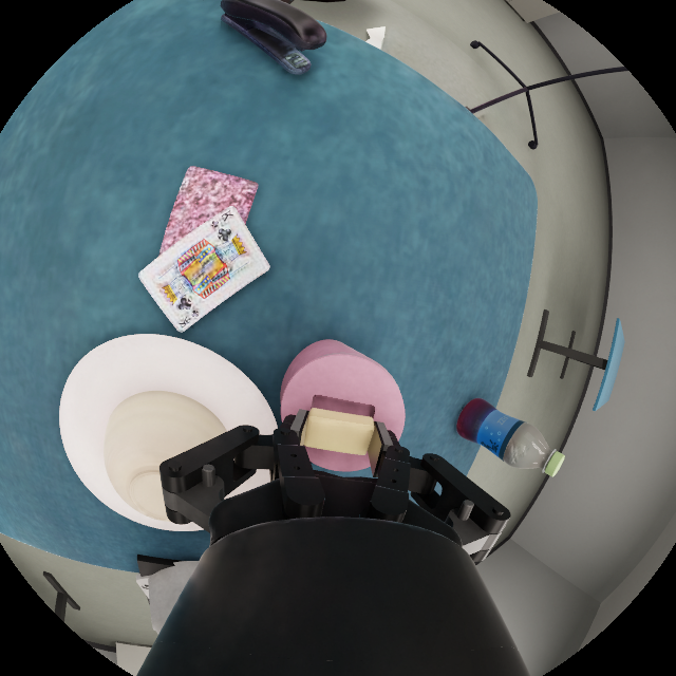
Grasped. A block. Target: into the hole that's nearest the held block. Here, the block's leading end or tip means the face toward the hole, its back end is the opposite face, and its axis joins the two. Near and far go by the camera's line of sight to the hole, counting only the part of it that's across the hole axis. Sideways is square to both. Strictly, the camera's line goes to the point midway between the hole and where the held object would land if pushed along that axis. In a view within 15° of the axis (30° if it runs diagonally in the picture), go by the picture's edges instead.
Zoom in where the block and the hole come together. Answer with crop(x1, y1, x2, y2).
crop(280, 360, 390, 470)
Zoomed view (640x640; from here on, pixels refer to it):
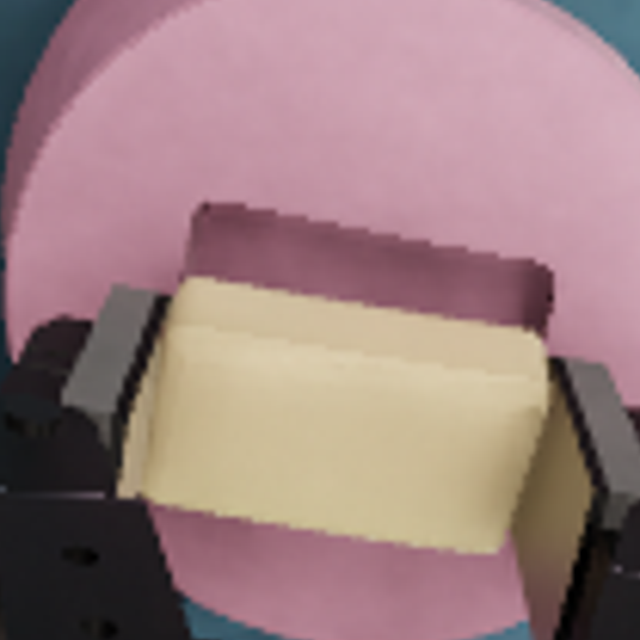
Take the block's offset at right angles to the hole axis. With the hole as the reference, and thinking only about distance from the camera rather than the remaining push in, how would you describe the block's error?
Further from the camera than the target
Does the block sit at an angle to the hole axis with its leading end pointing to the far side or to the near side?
near side
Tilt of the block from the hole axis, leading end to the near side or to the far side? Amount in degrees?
9° to the near side
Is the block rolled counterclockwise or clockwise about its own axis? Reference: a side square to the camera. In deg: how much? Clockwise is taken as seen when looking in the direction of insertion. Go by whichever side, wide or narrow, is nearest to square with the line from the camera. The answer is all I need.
6° clockwise
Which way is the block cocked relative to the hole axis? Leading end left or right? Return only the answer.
left
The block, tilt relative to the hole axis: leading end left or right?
left
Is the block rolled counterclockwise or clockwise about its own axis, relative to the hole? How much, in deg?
1° clockwise
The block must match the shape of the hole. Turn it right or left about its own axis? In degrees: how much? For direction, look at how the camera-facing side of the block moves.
1° left
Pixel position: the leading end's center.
(344, 382)
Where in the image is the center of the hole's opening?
(355, 334)
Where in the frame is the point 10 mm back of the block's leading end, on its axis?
(341, 430)
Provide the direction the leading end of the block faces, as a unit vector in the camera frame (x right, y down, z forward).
[0.04, -0.25, 0.97]
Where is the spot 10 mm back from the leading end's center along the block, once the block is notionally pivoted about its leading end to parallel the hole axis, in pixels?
(331, 414)
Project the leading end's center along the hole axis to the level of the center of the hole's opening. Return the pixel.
(355, 356)
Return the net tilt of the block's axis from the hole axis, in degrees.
13
